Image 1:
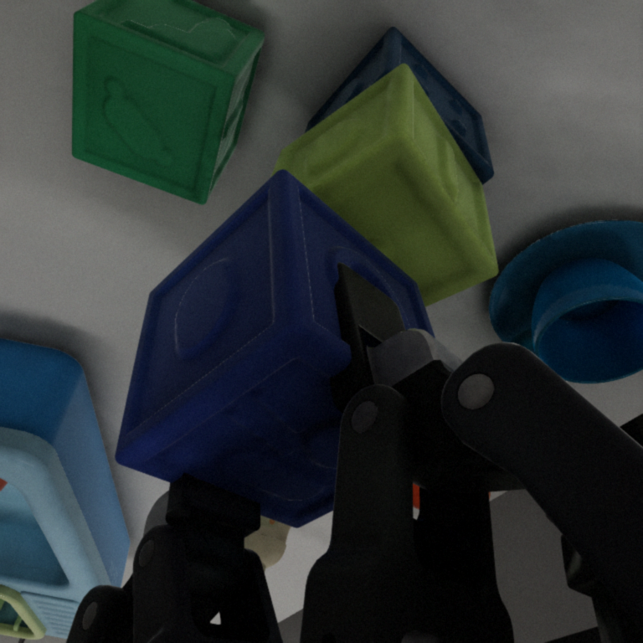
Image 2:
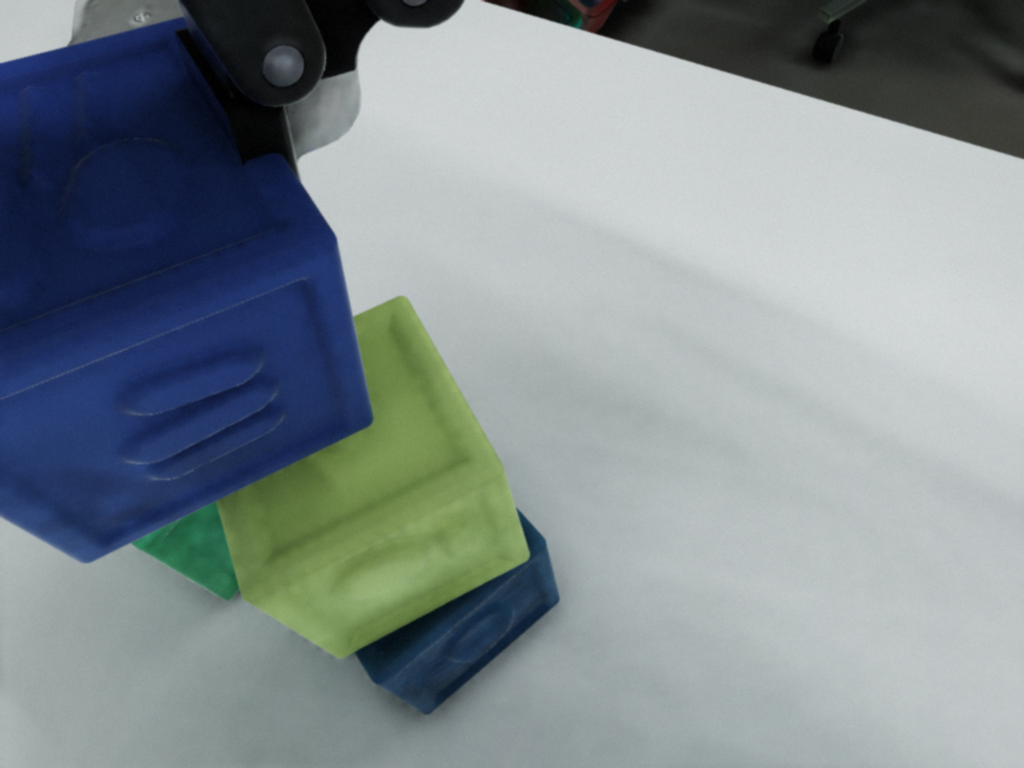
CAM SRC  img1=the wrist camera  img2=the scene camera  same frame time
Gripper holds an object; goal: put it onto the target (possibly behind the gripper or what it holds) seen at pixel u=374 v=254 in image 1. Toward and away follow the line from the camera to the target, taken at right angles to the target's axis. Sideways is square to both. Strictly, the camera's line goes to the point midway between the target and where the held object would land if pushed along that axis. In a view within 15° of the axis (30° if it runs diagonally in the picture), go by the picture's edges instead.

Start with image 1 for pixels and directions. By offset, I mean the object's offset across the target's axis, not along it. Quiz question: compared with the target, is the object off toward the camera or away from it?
Away from it
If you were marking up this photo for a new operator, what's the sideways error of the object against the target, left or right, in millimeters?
Left, 24 mm
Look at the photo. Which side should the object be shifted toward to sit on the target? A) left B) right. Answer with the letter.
B
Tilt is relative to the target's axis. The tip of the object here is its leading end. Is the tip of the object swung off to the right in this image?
No.
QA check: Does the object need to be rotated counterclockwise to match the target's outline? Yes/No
No
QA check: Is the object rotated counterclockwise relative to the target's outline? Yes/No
Yes
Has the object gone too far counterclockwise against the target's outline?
Yes
